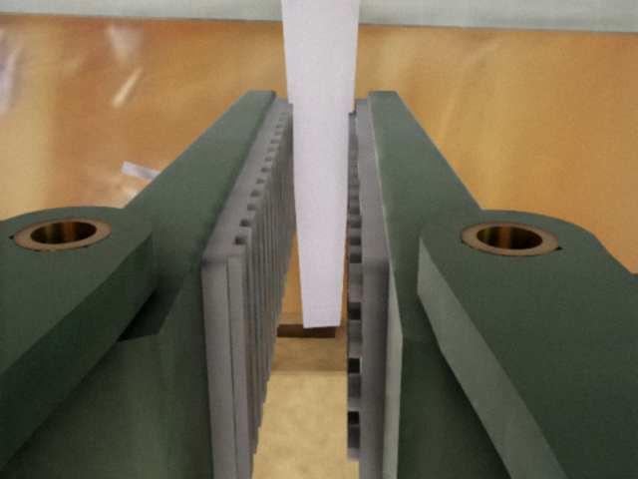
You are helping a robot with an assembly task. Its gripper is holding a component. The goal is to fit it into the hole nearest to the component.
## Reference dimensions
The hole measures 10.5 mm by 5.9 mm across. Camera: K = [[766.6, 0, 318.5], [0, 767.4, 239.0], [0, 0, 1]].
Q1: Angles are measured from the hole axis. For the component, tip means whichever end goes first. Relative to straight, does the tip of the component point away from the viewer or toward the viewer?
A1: away
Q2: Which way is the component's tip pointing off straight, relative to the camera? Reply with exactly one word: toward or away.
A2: away
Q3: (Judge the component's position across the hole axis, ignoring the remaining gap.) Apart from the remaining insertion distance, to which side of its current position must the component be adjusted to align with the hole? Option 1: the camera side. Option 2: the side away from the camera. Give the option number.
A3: 1
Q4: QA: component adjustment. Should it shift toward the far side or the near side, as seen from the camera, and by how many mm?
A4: Near side, 2.1 mm
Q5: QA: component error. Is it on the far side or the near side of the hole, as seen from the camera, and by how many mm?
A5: Far side, 2.1 mm
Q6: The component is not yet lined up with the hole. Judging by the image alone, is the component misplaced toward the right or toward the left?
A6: Toward the right
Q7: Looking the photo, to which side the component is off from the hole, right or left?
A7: Right
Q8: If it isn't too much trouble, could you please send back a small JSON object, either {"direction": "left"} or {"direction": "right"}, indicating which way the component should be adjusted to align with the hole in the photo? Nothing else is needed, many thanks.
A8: {"direction": "left"}
